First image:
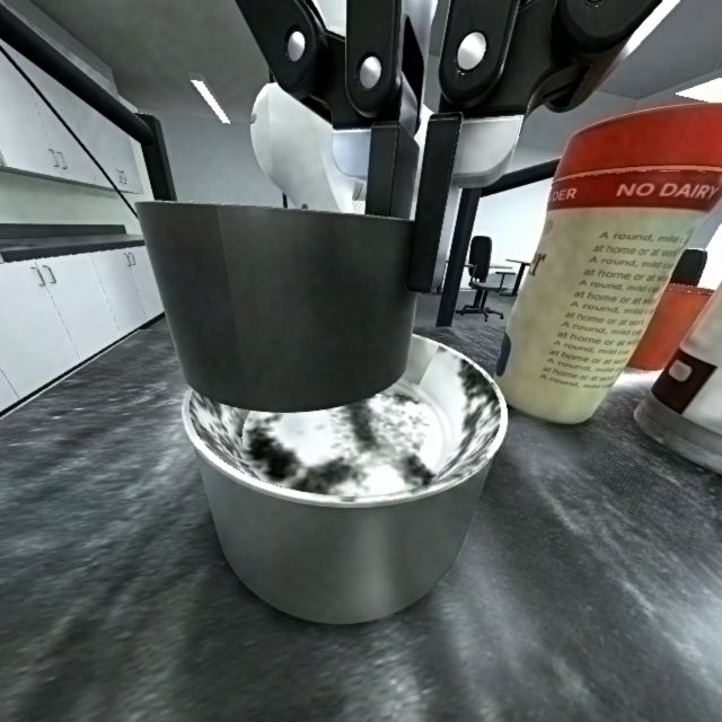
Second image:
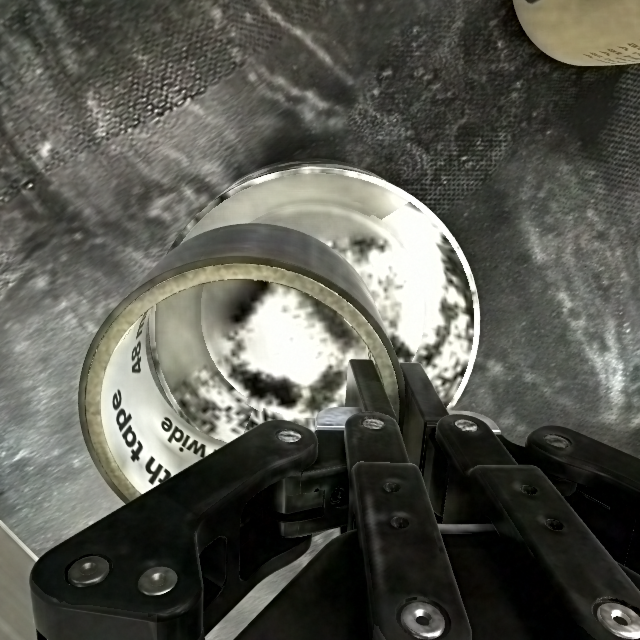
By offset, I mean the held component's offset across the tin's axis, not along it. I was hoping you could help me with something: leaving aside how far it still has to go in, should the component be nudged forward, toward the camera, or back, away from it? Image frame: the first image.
forward
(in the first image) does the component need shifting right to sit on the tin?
yes
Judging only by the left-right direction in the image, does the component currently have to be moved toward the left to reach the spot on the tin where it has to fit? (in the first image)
No
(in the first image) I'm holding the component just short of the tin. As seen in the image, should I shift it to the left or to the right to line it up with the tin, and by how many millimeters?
To the right, 19.3 mm
